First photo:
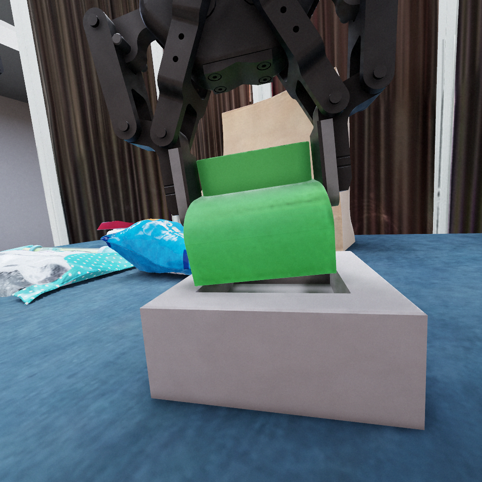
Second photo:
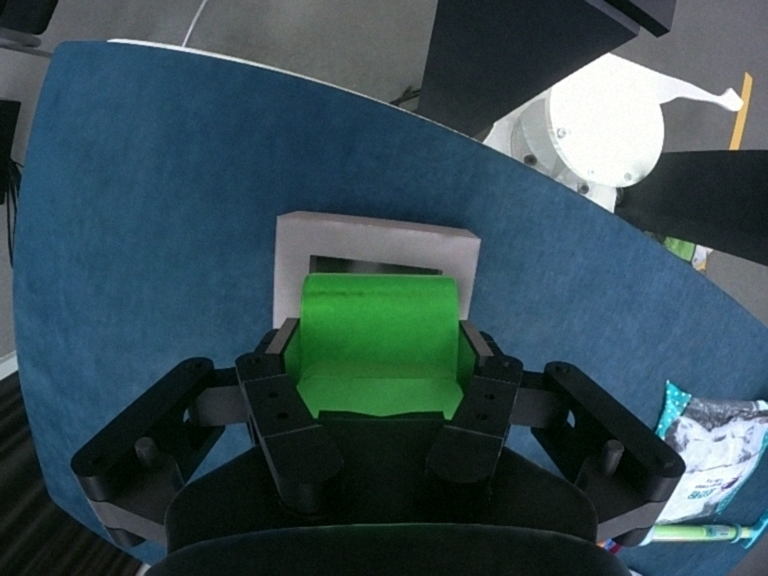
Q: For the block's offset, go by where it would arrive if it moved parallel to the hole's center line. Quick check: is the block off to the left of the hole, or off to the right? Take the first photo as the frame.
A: It's off to the left.
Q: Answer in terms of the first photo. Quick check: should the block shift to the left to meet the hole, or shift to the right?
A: It should shift to the right.
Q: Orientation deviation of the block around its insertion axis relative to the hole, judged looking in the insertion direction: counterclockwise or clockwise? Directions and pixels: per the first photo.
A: counterclockwise
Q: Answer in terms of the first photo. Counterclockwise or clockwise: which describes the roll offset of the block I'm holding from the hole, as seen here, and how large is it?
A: Counterclockwise, 5°.
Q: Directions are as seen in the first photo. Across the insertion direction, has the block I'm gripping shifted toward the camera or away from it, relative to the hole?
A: It has shifted away from the camera.
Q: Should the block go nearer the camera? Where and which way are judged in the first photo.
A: Yes
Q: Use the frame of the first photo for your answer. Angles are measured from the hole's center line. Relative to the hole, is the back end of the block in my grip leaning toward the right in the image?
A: No
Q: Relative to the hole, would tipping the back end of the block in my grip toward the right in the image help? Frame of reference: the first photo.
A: Yes
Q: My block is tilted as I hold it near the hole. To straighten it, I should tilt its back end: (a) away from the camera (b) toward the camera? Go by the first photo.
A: a
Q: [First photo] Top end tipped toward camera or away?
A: toward
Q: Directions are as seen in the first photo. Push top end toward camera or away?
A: away
